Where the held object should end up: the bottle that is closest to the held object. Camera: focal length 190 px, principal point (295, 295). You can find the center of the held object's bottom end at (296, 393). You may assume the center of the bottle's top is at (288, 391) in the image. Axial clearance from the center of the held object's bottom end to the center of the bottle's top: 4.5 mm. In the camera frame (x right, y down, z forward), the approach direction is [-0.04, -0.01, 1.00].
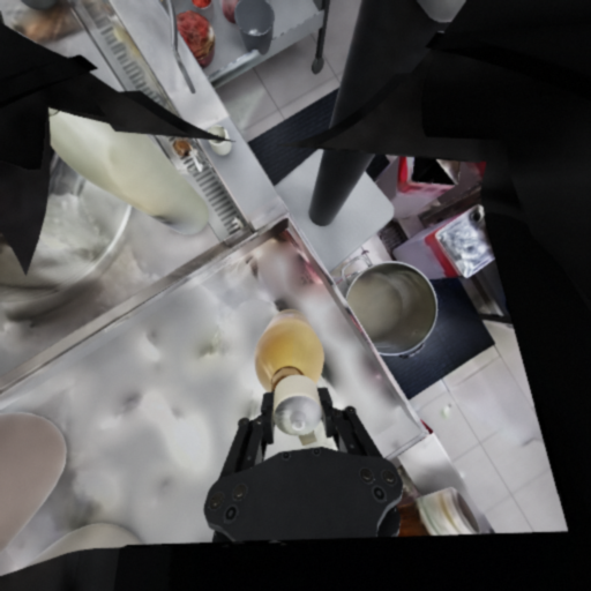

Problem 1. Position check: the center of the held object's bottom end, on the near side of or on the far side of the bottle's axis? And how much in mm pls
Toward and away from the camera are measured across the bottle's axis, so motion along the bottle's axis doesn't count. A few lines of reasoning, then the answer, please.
Leading end at (296, 393), bottle at (288, 391)
Gap along the axis ≈ 4.5 mm
Pushed straight on, it lands at (295, 390)
Its miss has a component of 0.2 px to the near side
Scale that way ≈ 1.14 px/mm
Offset = 0.2 / 1.14 = 0.2 mm
Answer: 0.2 mm to the near side

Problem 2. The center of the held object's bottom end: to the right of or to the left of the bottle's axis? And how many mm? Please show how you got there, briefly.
Leading end at (296, 393), bottle at (288, 391)
Gap along the axis ≈ 4.5 mm
Pushed straight on, it lands at (295, 390)
Its miss has a component of 7.6 px right
Scale that way ≈ 1.15 px/mm
Offset = 7.6 / 1.15 = 6.6 mm
Answer: 6.6 mm right

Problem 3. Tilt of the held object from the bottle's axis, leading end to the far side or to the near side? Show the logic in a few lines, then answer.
Leading end at (296, 393)
30 mm back along its center line: (298, 424)
If it were straight, that would be at (297, 416)
The difference has a component of 8.4 px to the far side
At about 1.44 px/mm, that's 8.4 / 1.44 = 5.8 mm
Its rear end leans asin(5.8 / 30) = 11° that way, so its leading end points to the near side
Answer: Near side

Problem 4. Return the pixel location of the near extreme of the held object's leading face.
(295, 373)

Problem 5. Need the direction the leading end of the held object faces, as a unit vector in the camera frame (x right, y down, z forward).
[-0.05, -0.21, 0.98]

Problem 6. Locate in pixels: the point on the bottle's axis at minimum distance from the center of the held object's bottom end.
(288, 393)
